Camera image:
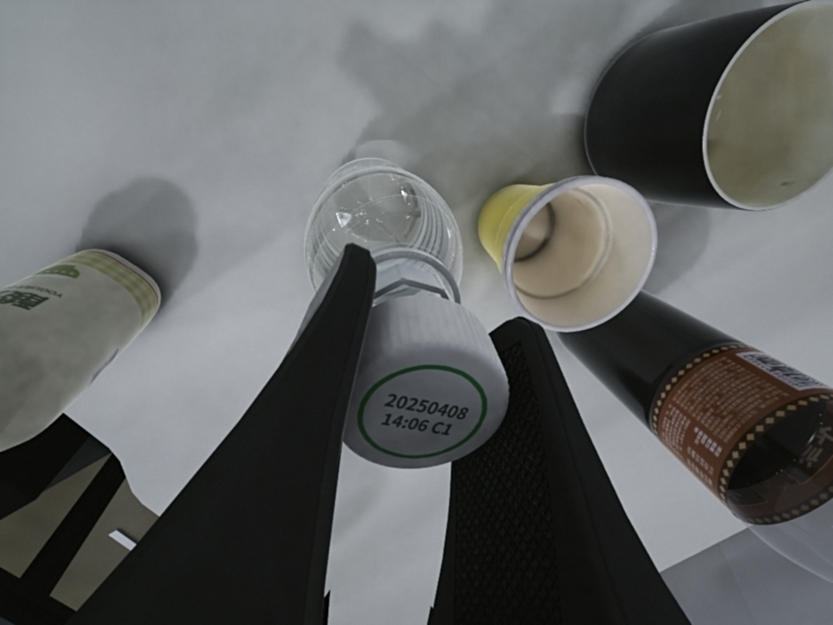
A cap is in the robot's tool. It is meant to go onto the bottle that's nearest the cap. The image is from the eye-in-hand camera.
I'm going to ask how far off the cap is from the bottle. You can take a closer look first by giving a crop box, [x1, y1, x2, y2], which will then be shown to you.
[230, 180, 520, 470]
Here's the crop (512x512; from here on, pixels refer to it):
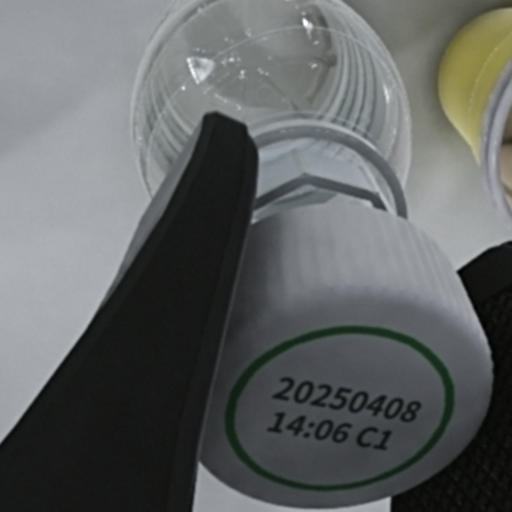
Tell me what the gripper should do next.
Tilt the cap's back end 4° to the right and 8° nearer to the camera, pivoting on its leading end. Then push it straight on.
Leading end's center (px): (324, 320)
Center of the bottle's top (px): (314, 269)
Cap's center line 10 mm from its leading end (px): (335, 383)
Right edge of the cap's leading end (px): (459, 286)
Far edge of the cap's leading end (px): (353, 413)
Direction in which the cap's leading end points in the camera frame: [-0.12, -0.54, 0.84]
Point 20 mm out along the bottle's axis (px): (339, 353)
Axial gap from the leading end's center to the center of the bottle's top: 13.3 mm
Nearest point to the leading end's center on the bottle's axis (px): (329, 321)
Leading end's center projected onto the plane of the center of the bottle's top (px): (309, 268)
